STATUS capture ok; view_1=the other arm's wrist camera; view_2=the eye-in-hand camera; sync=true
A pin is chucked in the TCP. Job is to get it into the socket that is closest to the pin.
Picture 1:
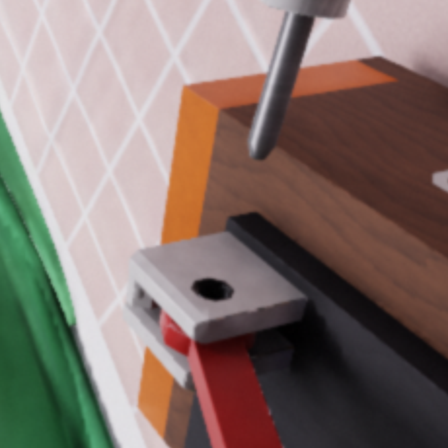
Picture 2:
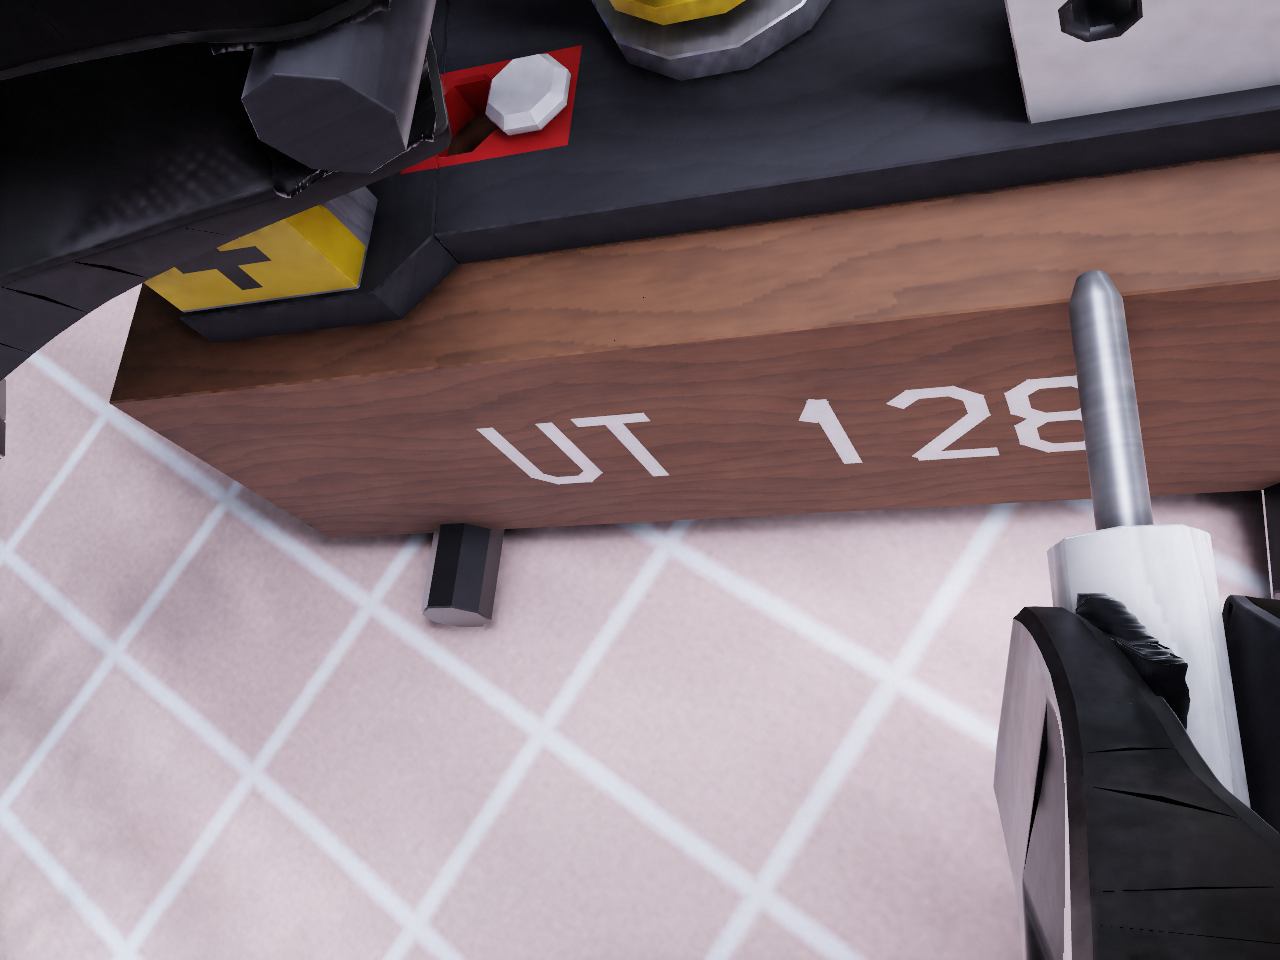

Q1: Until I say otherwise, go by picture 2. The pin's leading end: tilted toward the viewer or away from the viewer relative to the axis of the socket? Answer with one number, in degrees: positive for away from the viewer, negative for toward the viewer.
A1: -10
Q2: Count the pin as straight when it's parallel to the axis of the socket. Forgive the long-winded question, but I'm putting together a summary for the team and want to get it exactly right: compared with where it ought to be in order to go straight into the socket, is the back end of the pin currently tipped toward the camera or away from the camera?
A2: Away
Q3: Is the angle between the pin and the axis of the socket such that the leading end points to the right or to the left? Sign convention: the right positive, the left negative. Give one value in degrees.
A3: -5
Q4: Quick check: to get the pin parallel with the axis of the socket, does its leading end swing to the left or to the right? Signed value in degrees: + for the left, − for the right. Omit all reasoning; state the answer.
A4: -5
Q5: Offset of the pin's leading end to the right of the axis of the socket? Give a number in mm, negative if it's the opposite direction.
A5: -1.8
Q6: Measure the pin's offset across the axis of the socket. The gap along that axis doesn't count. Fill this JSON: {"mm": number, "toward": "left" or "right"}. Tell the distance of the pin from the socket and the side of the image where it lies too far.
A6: {"mm": 1.8, "toward": "left"}
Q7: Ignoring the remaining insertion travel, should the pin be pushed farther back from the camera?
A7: No.
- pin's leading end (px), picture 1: [257, 158]
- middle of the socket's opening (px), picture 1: [212, 289]
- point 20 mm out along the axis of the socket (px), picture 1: [229, 201]
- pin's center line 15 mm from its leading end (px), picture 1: [281, 76]
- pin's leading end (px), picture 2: [1091, 274]
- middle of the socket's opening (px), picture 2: [1100, 12]
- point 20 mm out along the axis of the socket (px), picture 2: [1107, 175]
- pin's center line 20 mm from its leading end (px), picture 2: [1117, 475]
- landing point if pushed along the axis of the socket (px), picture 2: [1082, 34]
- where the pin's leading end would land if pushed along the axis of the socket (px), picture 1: [229, 292]
